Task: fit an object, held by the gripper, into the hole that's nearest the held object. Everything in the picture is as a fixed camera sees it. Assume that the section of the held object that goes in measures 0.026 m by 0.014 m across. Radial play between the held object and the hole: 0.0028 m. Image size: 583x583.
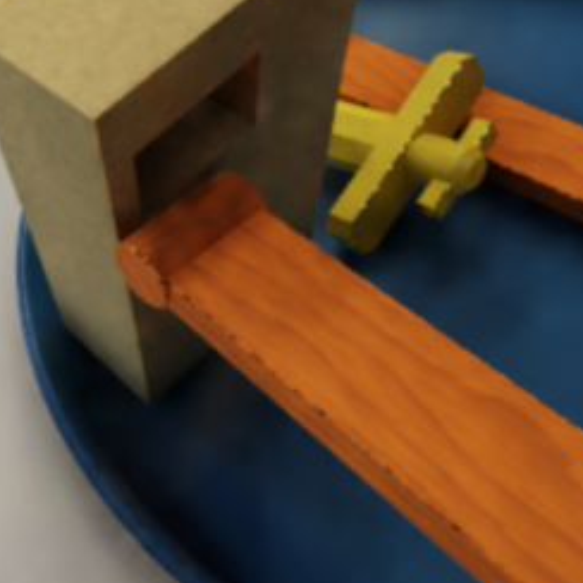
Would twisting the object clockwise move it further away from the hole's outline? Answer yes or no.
Yes
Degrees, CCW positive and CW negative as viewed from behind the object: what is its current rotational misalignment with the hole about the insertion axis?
-6°
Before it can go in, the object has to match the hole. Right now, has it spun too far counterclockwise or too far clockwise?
clockwise
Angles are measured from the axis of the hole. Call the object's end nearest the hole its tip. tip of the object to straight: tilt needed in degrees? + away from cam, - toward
-2°
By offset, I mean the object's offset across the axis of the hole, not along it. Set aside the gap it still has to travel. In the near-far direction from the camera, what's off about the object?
It's too far from the camera.
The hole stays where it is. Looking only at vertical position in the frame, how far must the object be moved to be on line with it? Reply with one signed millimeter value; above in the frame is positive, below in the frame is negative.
+15.7 mm
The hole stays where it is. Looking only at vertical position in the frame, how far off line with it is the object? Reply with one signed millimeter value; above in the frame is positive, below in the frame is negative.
-15.7 mm
